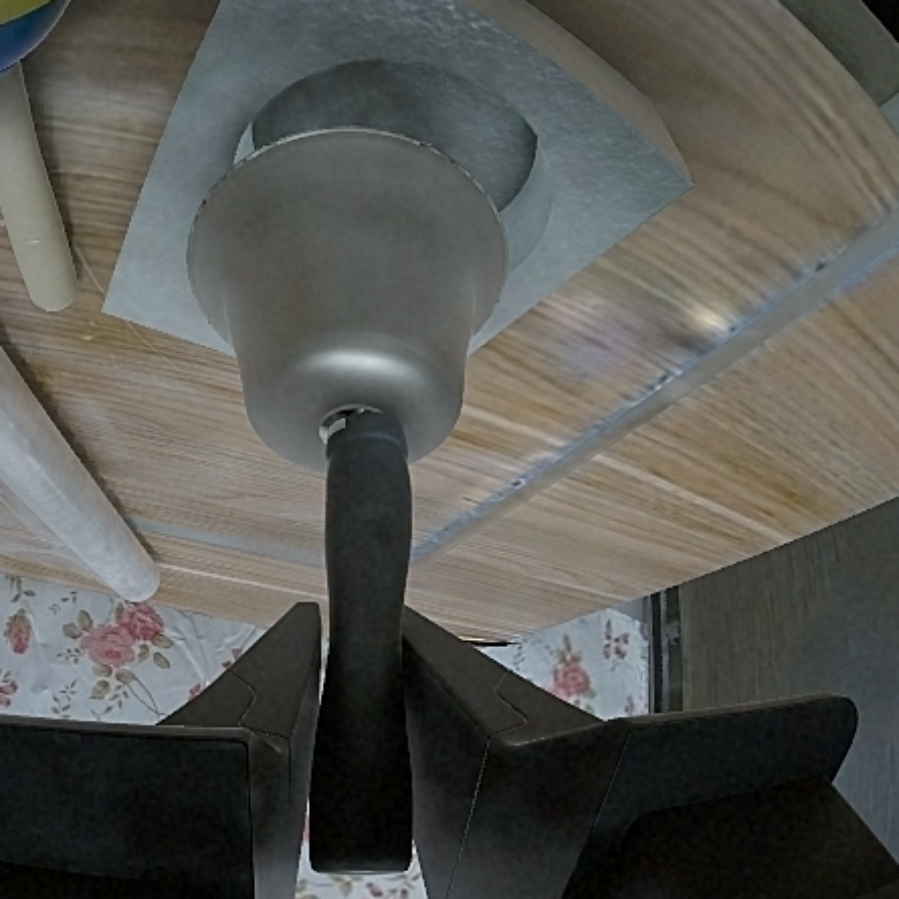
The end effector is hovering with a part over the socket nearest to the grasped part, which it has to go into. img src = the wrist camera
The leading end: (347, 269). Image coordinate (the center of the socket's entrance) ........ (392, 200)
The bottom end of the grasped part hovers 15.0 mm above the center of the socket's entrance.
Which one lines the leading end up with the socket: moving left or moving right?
right

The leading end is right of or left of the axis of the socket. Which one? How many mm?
left, 9.3 mm

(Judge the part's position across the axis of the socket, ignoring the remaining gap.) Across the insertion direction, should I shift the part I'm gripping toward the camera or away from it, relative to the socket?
I should shift it toward the camera.

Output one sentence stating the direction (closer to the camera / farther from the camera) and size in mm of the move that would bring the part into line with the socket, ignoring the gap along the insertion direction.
Move it 11.0 mm closer to the camera.

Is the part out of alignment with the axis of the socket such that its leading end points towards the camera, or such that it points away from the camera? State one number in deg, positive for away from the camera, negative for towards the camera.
8

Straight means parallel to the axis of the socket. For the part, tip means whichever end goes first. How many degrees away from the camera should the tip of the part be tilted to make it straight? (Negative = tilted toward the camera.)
-8°

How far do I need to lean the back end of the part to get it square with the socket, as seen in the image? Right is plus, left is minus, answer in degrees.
-6°

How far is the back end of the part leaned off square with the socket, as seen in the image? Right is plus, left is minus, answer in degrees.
6°
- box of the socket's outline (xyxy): [232, 59, 552, 305]
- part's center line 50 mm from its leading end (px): (355, 427)
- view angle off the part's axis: 35°
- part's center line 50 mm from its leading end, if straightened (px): (328, 447)
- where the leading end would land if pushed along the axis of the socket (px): (352, 230)
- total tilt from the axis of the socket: 10°
